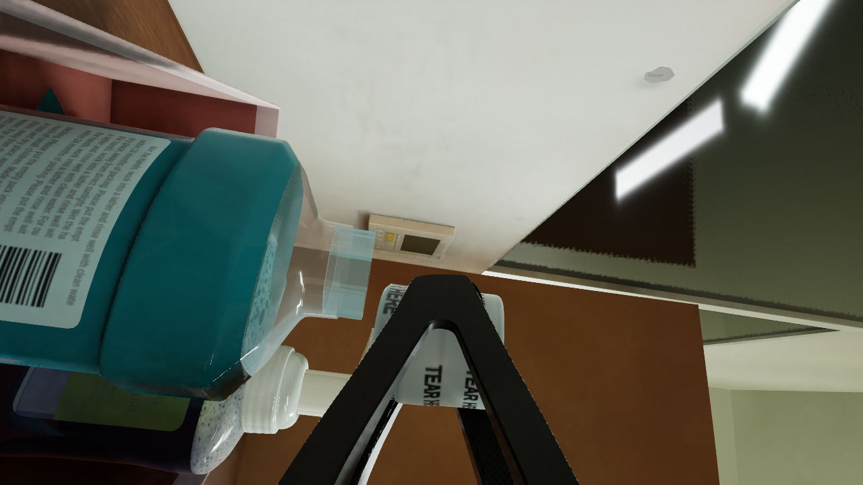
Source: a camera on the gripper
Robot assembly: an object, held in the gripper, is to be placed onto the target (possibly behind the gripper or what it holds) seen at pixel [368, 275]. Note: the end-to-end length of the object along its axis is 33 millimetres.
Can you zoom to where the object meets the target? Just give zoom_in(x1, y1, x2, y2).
zoom_in(250, 165, 570, 485)
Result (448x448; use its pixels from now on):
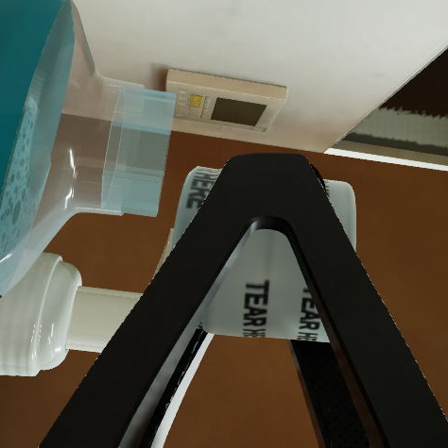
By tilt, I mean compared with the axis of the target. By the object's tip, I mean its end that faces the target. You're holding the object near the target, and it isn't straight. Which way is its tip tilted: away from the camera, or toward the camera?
away
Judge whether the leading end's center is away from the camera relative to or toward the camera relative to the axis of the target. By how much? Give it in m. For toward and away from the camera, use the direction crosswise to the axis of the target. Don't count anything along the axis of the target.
Can't tell exactly from this view: somewhere between 0.0060 m toward and 0.0070 m away. I'd look again from closer, or from another side.
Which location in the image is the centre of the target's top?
(166, 154)
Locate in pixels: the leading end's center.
(184, 244)
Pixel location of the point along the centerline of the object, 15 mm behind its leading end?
(258, 251)
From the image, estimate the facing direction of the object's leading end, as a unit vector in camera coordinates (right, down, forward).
[-0.99, -0.09, 0.06]
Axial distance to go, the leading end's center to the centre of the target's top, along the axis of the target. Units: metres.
0.0063 m
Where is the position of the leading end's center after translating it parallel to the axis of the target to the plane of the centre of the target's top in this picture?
(152, 240)
